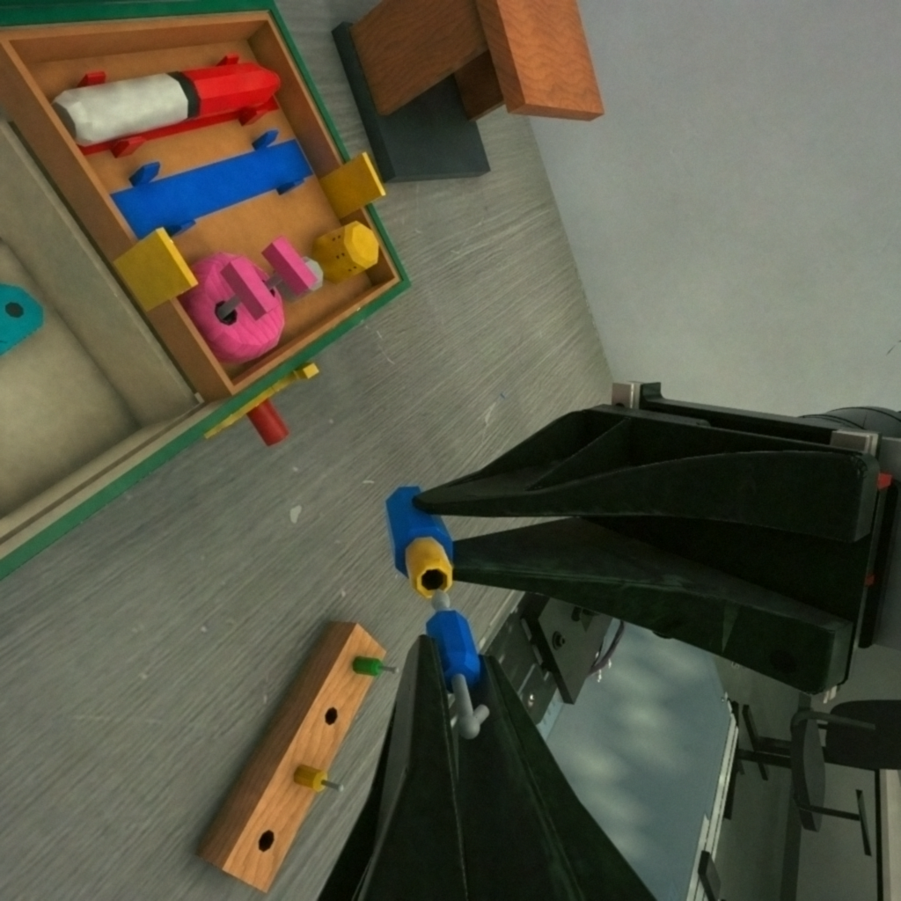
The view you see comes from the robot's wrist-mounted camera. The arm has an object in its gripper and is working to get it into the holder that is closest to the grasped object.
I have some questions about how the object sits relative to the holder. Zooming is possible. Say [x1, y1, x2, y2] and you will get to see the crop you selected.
[370, 550, 520, 700]
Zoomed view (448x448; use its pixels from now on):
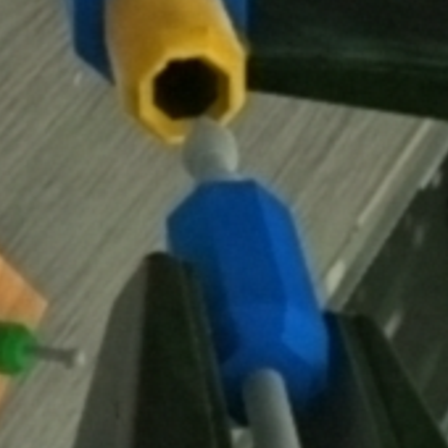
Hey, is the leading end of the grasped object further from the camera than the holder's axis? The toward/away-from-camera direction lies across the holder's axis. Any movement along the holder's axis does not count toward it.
no
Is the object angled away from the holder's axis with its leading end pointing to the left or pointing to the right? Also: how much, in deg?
right, 1°
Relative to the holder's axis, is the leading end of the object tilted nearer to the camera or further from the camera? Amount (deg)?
further, 1°
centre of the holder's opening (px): [187, 94]
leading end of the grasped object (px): [202, 124]
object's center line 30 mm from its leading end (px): [251, 339]
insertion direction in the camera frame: [-0.15, -0.25, 0.96]
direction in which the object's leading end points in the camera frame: [-0.13, -0.24, 0.96]
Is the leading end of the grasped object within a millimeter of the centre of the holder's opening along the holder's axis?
no
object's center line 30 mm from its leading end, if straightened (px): [259, 342]
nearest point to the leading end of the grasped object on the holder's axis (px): [203, 158]
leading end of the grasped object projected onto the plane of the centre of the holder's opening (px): [186, 63]
